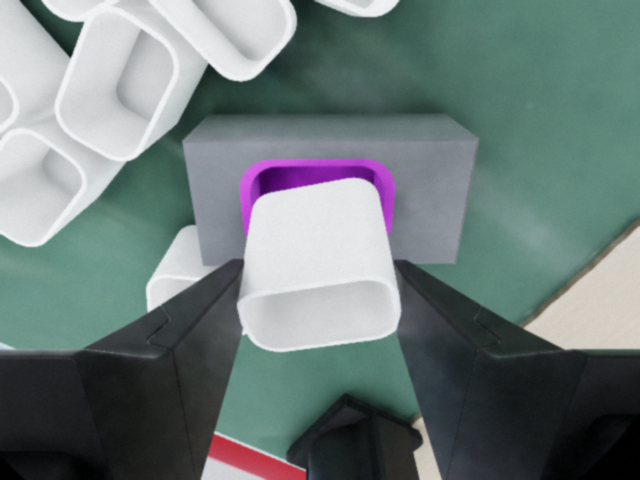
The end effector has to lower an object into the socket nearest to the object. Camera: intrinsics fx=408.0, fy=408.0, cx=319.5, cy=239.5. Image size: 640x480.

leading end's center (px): (318, 216)
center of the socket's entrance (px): (317, 209)
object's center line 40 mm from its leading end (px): (319, 312)
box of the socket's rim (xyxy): [250, 165, 384, 248]
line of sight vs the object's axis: 40°
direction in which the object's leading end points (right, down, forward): [-0.02, -0.68, 0.73]
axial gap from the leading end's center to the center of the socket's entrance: 6 mm
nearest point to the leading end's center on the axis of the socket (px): (317, 216)
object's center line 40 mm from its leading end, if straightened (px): (320, 285)
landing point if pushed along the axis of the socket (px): (317, 209)

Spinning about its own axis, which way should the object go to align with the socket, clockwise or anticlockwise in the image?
It should go clockwise.

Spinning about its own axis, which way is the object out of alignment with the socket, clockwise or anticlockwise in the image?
It's out anticlockwise.

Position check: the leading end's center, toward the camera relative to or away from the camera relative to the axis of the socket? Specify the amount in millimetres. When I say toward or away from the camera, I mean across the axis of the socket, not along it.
0 mm

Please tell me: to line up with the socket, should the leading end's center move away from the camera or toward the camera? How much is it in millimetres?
0 mm

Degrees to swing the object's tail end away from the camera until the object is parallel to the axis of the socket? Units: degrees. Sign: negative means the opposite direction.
-14

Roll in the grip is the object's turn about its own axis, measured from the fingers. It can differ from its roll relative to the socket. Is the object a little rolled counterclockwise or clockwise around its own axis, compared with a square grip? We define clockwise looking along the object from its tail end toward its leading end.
counterclockwise
